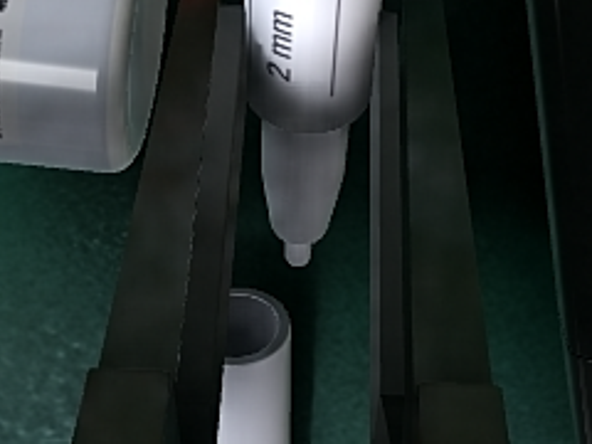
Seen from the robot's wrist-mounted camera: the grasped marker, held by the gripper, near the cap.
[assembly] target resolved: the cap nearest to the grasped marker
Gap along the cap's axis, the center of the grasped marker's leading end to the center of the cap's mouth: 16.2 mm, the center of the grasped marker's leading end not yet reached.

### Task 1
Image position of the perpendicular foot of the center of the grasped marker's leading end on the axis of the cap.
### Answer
(234, 232)

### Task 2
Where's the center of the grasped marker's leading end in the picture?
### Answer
(297, 261)

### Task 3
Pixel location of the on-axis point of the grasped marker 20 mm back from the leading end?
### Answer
(303, 158)

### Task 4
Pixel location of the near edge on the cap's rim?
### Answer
(236, 356)

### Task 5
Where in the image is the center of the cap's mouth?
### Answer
(237, 325)

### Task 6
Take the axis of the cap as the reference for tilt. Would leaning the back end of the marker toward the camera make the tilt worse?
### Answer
Yes

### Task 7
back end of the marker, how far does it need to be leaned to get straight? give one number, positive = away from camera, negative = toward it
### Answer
+12°

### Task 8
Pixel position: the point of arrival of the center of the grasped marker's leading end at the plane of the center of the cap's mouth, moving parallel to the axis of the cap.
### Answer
(298, 355)

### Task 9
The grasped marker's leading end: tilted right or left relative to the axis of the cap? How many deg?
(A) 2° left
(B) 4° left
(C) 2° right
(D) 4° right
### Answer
A

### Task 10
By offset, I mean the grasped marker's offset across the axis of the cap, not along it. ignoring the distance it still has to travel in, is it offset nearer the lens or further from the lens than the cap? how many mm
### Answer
nearer the lens, 6 mm
